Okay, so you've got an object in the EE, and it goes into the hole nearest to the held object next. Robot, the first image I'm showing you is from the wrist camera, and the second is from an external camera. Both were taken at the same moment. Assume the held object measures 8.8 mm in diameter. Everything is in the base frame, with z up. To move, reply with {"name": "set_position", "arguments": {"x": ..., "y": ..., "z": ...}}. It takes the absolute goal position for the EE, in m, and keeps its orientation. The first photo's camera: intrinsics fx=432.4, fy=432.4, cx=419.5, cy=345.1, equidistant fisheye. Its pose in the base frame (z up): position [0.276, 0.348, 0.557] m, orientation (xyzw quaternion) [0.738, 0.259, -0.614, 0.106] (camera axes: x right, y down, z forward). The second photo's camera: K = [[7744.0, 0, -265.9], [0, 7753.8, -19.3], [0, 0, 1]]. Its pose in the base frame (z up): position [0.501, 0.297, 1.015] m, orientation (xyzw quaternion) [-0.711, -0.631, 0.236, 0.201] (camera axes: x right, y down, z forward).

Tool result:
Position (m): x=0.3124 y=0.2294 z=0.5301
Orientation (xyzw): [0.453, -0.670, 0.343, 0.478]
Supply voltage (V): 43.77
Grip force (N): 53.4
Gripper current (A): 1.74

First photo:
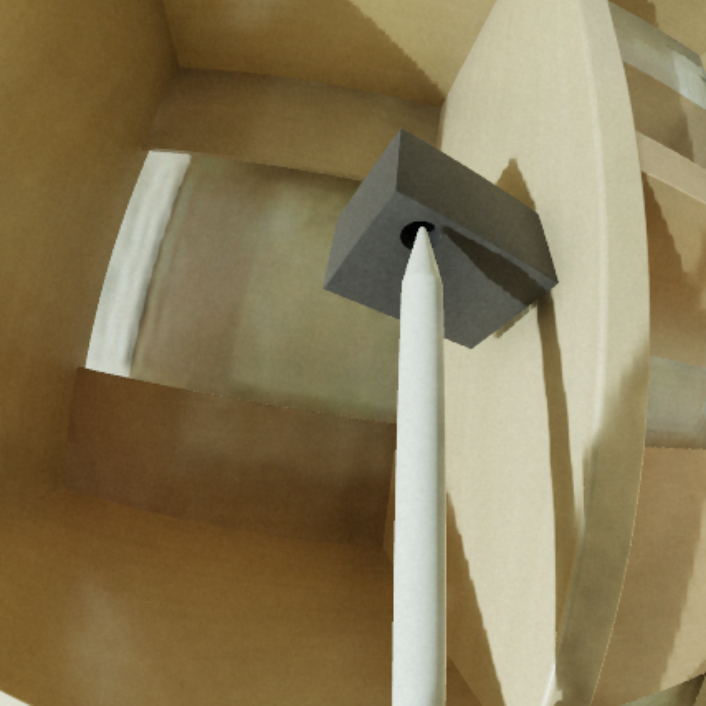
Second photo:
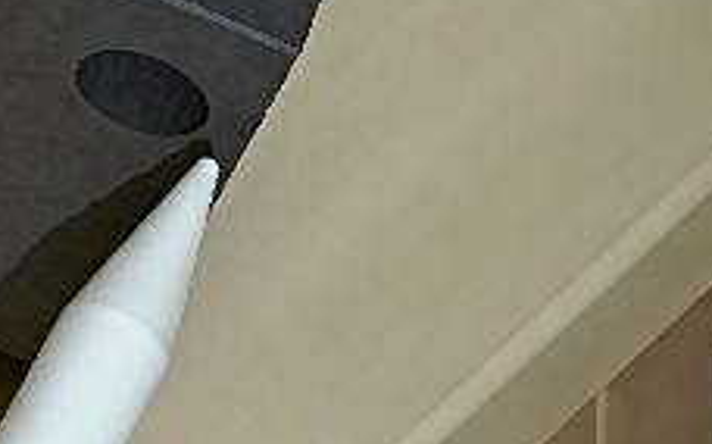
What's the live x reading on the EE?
0.3124 m
